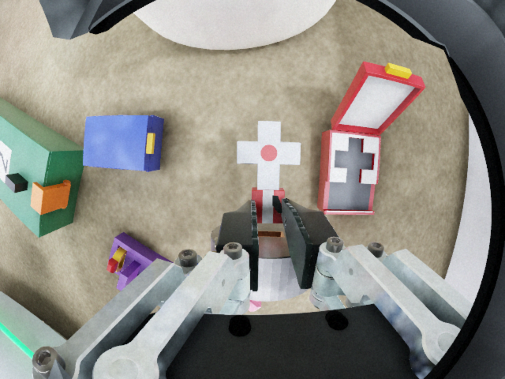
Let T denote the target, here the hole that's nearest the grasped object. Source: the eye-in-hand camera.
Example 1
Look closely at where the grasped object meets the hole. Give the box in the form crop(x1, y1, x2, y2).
crop(160, 80, 340, 260)
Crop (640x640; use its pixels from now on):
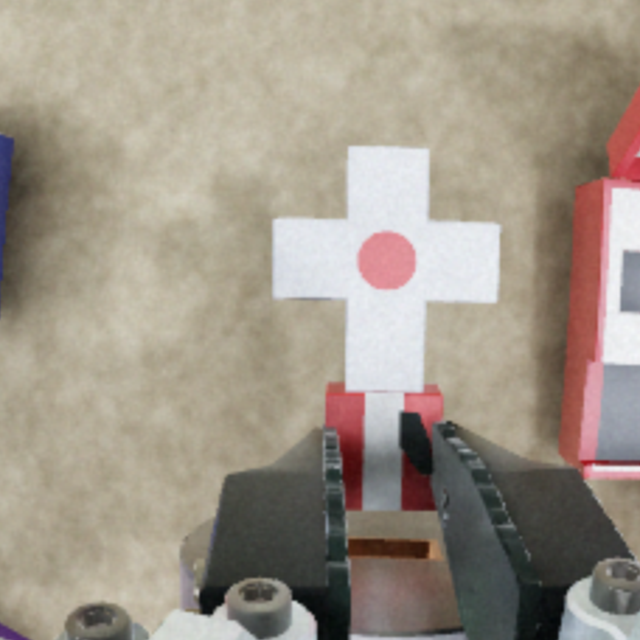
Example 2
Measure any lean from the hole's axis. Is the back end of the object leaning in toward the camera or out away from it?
toward
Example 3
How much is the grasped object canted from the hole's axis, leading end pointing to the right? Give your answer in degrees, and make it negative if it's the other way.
1
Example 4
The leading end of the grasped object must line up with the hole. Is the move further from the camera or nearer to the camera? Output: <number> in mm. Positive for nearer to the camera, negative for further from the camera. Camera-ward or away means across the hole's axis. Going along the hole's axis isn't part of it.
-0.4
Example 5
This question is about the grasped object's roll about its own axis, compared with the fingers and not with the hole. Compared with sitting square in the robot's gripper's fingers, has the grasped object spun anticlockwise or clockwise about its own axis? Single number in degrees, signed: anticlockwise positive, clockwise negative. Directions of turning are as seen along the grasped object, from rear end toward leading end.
-1
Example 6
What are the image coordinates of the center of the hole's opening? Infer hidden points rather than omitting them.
[376, 547]
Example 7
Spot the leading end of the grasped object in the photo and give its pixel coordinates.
[380, 501]
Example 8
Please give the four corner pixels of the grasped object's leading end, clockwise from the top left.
[325, 492], [432, 493], [438, 511], [324, 510]
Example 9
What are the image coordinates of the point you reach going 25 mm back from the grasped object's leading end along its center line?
[384, 350]
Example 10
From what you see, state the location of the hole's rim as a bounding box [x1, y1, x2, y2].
[318, 536, 435, 558]
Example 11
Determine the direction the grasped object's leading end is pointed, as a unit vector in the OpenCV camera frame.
[-0.01, 0.97, 0.24]
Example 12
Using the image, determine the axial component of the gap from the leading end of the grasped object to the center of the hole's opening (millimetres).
8.1
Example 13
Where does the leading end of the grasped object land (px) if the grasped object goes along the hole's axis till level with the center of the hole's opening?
[377, 548]
